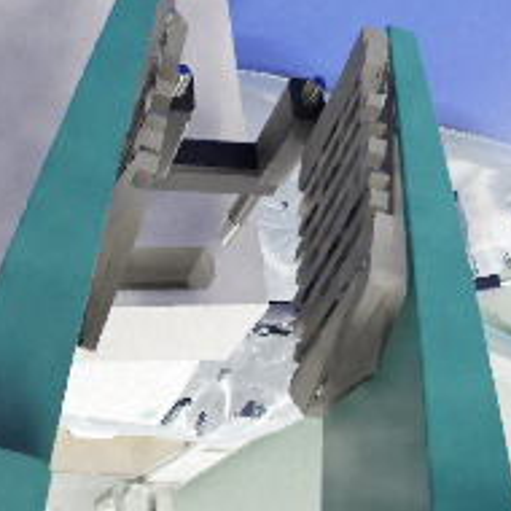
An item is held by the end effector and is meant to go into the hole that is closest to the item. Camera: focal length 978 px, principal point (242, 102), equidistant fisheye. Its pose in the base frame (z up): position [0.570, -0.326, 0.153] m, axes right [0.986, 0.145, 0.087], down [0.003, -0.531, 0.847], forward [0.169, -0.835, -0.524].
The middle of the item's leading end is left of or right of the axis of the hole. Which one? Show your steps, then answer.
Leading end at (173, 236), hole at (143, 268)
Gap along the axis ≈ 16.4 mm
Pushed straight in, it lands at (156, 272)
Its miss has a component of 13.4 px right
Scale that way ≈ 5.33 px/mm
Offset = 13.4 / 5.33 = 2.5 mm
Answer: right
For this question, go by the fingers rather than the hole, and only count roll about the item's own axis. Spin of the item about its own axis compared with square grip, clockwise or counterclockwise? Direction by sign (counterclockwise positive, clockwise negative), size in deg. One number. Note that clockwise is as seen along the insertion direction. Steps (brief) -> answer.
Across its leading end, its midline runs from (109, 233) to (235, 238)
Square in the fingers, that would run from (110, 219) to (235, 252)
So it's rolled about 14° counterclockwise
Answer: 14
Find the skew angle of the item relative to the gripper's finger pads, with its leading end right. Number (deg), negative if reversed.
0
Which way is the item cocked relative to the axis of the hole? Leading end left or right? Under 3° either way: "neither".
neither
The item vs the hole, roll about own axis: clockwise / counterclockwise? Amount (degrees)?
clockwise, 2°
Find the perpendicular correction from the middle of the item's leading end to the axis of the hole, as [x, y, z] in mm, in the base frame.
[-2.4, 0.3, -0.7]
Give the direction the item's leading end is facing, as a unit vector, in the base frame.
[-0.13, -0.99, 0.02]
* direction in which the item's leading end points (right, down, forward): [-0.27, 0.54, 0.80]
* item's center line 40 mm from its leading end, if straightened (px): (229, 117)
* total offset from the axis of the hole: 2.5 mm
